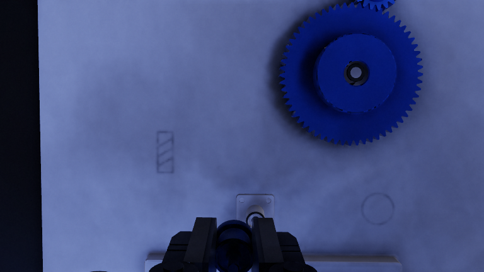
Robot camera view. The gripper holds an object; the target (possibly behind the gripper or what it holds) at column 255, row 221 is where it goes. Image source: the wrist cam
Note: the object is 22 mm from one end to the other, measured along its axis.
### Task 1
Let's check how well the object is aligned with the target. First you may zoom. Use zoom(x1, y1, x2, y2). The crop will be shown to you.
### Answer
zoom(160, 142, 290, 272)
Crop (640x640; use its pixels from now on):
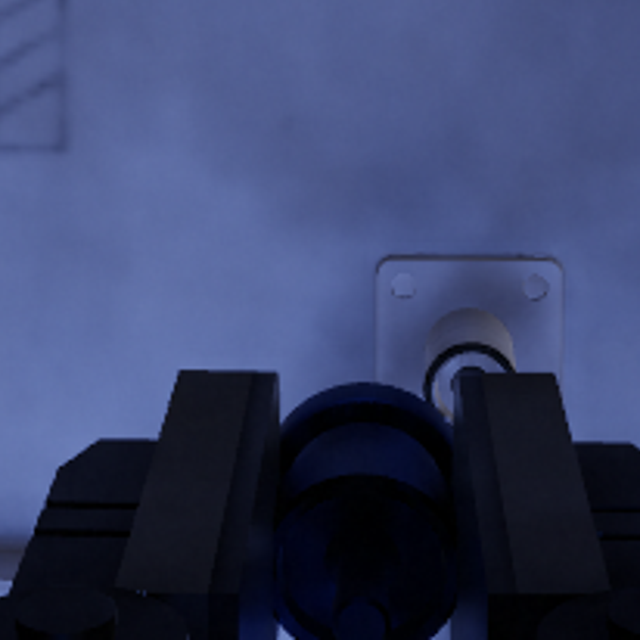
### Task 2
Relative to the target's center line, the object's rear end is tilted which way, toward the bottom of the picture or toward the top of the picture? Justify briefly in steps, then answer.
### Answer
Leading end at (365, 474)
20 mm back along its center line: (360, 606)
If it were straight, that would be at (355, 562)
The difference has a component of 44.8 px toward the bottom of the picture
At about 15.3 px/mm, that's 44.8 / 15.3 = 2.9 mm
Its rear end leans asin(2.9 / 20) = 8° that way, so its leading end points toward the top of the picture
Answer: Down
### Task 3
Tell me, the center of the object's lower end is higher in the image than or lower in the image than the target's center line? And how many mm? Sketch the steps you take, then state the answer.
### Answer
Leading end at (365, 474), target at (471, 391)
Gap along the axis ≈ 33.6 mm
Pushed straight on, it lands at (378, 365)
Its miss has a component of 25.4 px toward the top of the picture
Scale that way ≈ 11.25 px/mm
Offset = 25.4 / 11.25 = 2.3 mm
Answer: Higher, 2.3 mm
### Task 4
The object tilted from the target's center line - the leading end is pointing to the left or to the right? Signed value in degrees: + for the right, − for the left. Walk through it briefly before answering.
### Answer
Leading end at (365, 474)
20 mm back along its center line: (360, 606)
If it were straight, that would be at (355, 562)
The difference has a component of 5.4 px to the right
At about 15.58 px/mm, that's 5.4 / 15.58 = 0.3 mm
Its rear end leans asin(0.3 / 20) = 1° that way, so its leading end points to the left
Answer: -1
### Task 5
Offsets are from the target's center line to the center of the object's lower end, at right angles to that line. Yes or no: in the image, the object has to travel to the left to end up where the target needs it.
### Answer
No
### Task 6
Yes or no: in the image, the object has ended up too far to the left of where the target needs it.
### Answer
Yes
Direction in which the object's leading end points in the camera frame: [0.00, -0.21, 0.98]
